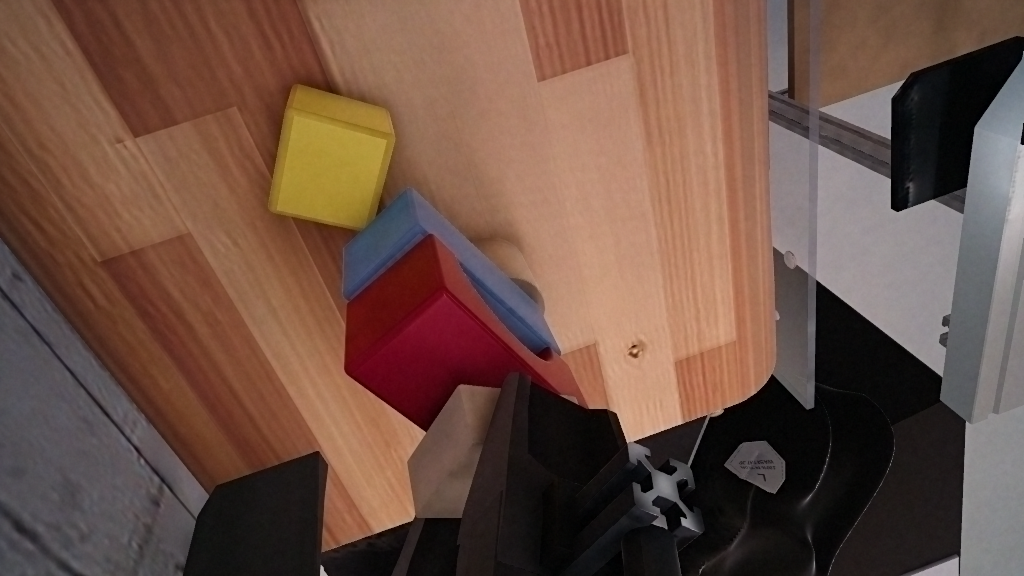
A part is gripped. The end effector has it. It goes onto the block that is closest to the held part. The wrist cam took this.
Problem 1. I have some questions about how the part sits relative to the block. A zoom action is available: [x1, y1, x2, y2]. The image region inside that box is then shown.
[240, 136, 680, 576]
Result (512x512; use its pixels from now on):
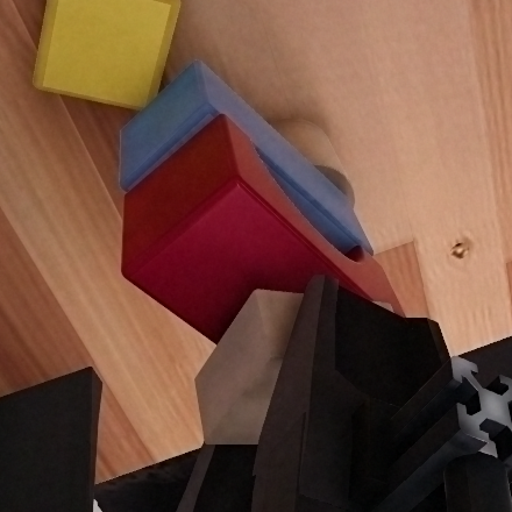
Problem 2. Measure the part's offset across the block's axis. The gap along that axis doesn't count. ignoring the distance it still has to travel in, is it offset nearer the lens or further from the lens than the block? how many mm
further from the lens, 1.6 mm
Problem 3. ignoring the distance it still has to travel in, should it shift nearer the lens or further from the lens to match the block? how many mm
nearer the lens, 1.6 mm
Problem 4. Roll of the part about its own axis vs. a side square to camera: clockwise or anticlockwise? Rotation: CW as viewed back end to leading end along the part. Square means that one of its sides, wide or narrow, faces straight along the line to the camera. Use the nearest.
Clockwise
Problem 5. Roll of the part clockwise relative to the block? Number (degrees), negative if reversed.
-27.2
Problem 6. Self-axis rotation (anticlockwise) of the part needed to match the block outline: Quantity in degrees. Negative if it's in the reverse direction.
-27.2
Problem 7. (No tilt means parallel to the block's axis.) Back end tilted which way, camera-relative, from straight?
Away from the camera.
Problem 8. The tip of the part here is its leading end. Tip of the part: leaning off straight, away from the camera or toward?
Toward
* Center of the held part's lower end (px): (292, 340)
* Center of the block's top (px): (283, 314)
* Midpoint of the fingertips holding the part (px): (310, 362)
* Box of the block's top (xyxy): [118, 177, 422, 422]
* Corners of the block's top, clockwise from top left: (118, 277), (239, 177), (422, 345), (318, 422)
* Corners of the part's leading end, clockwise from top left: (254, 287), (392, 301), (322, 383), (192, 379)
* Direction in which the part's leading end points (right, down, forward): [-0.26, -0.70, 0.67]
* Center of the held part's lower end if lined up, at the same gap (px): (289, 335)
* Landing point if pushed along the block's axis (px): (286, 320)
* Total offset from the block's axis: 1.6 mm
